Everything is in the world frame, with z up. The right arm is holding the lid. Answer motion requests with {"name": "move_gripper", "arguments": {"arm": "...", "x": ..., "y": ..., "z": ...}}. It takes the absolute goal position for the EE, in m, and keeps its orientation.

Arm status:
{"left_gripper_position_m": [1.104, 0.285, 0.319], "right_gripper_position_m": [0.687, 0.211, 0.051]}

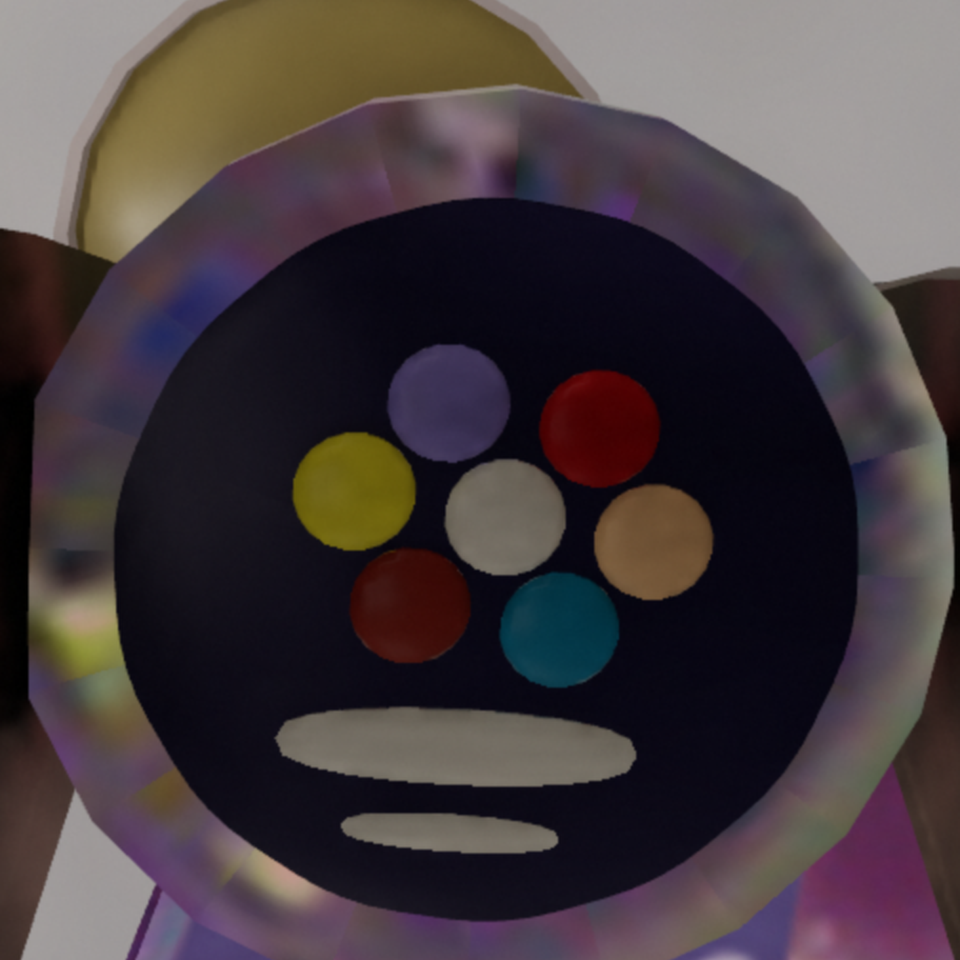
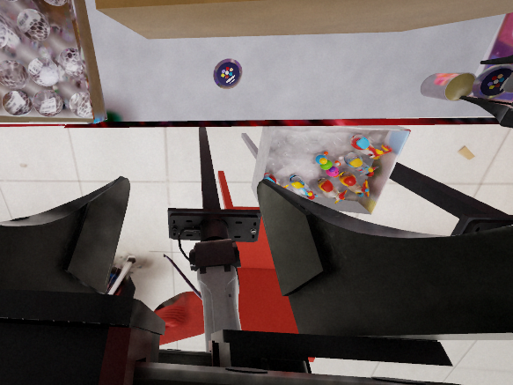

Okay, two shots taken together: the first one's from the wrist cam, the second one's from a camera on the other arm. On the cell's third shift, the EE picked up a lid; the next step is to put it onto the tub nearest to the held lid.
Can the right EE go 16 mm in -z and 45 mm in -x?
{"name": "move_gripper", "arguments": {"arm": "right", "x": 0.642, "y": 0.211, "z": 0.035}}
